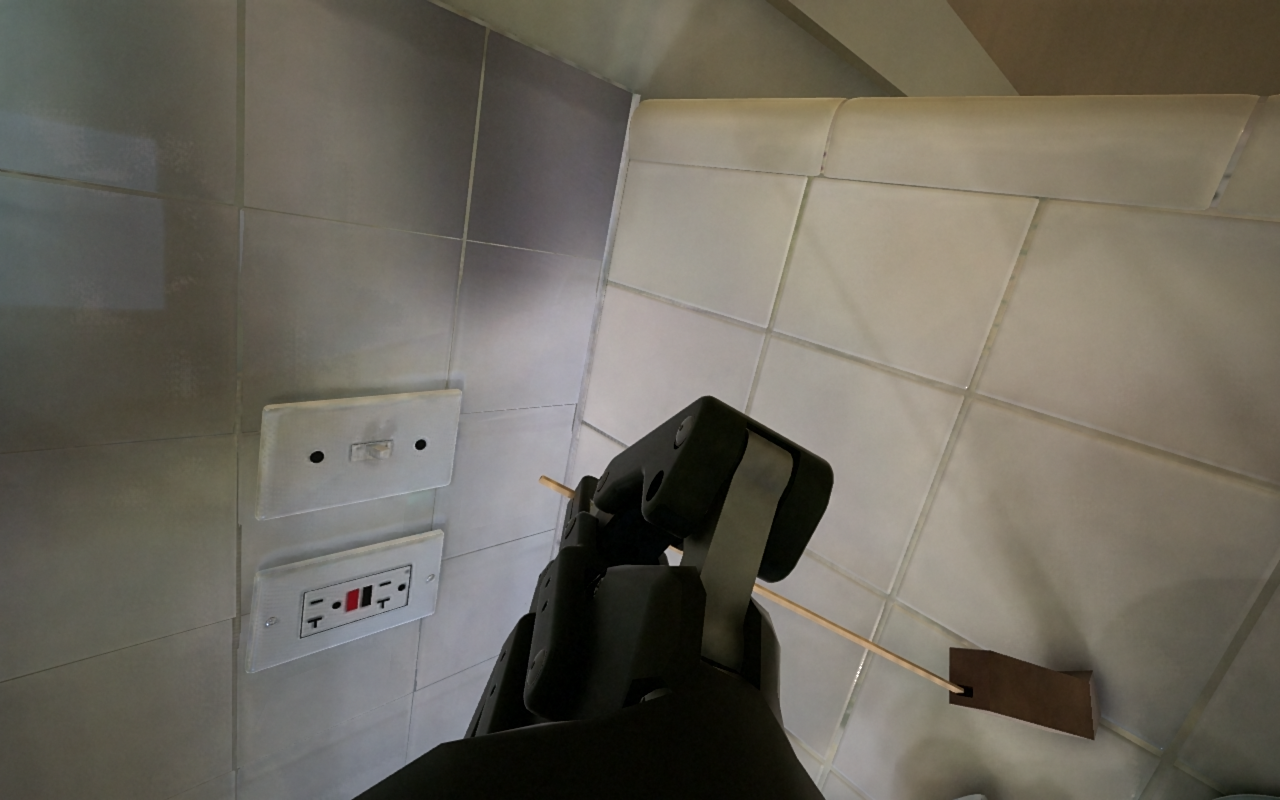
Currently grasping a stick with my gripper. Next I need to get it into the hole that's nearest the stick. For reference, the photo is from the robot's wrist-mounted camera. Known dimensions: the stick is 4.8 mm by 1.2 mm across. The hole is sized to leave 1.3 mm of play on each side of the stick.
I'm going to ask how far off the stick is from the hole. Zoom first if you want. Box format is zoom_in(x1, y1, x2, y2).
zoom_in(880, 650, 990, 760)
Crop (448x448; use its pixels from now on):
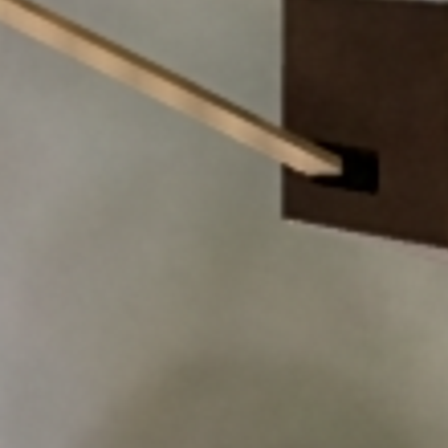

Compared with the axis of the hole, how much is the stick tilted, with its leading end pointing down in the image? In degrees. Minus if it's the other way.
8.8

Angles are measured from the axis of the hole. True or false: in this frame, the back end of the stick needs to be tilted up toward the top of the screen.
False

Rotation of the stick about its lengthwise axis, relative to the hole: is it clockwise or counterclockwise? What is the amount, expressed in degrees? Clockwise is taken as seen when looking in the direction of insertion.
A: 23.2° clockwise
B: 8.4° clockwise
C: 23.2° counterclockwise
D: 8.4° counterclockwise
D

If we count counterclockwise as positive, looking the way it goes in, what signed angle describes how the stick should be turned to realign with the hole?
-8.4°

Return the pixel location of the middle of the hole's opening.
(344, 166)

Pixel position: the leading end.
(324, 166)

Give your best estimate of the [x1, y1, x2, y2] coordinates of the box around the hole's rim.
[310, 139, 379, 195]

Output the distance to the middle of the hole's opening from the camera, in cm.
27.5 cm

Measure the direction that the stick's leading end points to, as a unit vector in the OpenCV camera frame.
[0.86, 0.48, 0.18]

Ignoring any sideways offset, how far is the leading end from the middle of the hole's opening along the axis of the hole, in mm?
2.5 mm

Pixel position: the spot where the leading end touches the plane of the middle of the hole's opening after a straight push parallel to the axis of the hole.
(344, 172)

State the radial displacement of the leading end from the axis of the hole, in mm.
0.5
